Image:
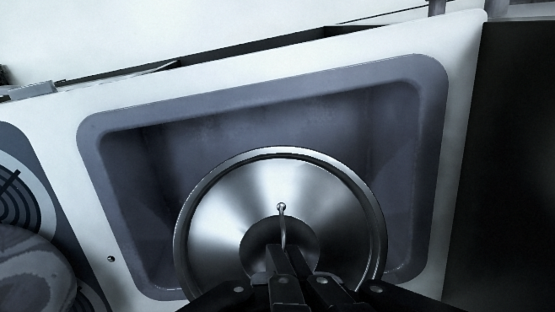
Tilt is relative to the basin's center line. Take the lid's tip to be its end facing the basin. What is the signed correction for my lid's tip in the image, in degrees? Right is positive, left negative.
5°
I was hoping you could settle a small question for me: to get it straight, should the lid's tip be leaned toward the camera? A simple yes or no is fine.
Yes
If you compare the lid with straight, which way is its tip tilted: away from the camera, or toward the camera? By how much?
Away from the camera, 15 degrees
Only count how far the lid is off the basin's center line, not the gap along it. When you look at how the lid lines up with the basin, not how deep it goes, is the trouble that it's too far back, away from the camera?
No
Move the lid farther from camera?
Yes
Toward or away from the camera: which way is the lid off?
Toward the camera
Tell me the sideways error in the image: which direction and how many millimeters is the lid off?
Right, 10.2 mm
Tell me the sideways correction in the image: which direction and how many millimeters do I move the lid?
Left, 10.2 mm
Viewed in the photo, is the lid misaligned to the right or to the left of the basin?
Right
